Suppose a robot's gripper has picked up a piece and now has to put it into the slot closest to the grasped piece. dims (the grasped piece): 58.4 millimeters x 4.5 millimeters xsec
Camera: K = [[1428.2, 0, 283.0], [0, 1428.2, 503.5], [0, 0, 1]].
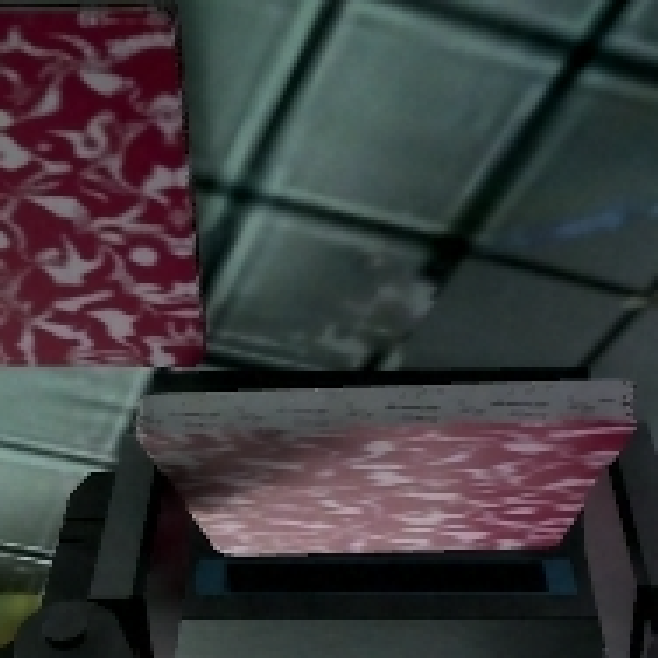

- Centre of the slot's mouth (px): [384, 576]
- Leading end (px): [385, 538]
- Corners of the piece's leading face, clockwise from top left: [227, 530], [549, 521], [550, 547], [227, 555]
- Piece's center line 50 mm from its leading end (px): [384, 477]
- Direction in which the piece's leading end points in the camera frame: [0.07, 0.19, 0.98]
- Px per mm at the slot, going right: 5.4
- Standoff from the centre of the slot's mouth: 18 mm
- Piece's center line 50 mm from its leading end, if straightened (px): [391, 370]
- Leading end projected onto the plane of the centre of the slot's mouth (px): [383, 586]

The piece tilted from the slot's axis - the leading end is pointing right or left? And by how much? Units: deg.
0 deg

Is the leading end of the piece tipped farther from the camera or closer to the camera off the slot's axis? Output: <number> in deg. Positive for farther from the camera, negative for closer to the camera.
+19
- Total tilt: 19 deg
